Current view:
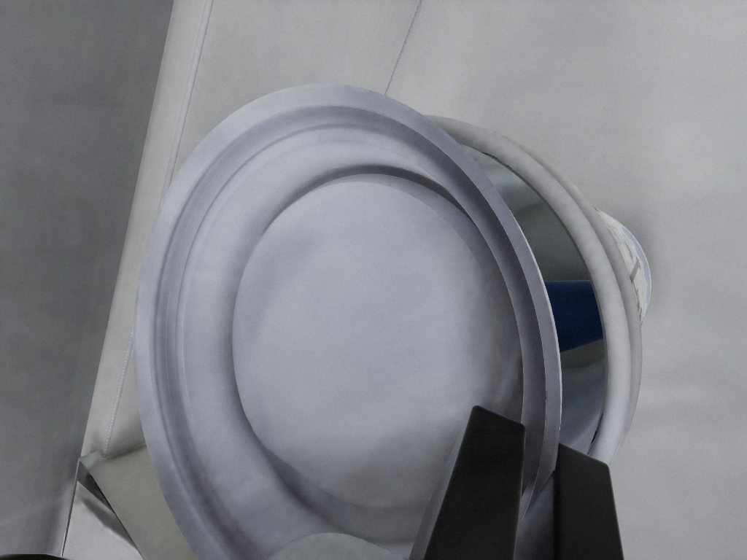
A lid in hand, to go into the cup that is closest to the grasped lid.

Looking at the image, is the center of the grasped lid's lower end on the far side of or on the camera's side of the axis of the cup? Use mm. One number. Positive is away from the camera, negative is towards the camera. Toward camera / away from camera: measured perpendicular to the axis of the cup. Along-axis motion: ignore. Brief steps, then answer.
Leading end at [353, 350], cup at [390, 339]
Gap along the axis ≈ 7.2 mm
Pushed straight in, it lands at [375, 343]
Its miss has a component of 15.3 px away from the camera
Scale that way ≈ 3.77 px/mm
Offset = 15.3 / 3.77 = 4.1 mm
=> 4.1

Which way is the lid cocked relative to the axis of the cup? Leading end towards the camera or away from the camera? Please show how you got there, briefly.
Leading end at [353, 350]
20 mm back along its center line: [280, 364]
If it were straight, that would be at [278, 374]
The difference has a component of 3.9 px towards the camera
At about 3.94 px/mm, that's 3.9 / 3.94 = 1.0 mm
Its tail end leans asin(1.0 / 20) = 3° that way, so its leading end points away from the camera
=> away

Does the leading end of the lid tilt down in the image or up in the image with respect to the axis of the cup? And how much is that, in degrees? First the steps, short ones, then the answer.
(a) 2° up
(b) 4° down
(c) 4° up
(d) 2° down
Leading end at [353, 350]
20 mm back along its center line: [280, 364]
If it were straight, that would be at [278, 374]
The difference has a component of 9.1 px up in the image
At about 5.99 px/mm, that's 9.1 / 5.99 = 1.5 mm
Its tail end leans asin(1.5 / 20) = 4° that way, so its leading end points down in the image
=> b
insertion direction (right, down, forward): [0.60, -0.09, 0.79]
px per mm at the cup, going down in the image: 4.9
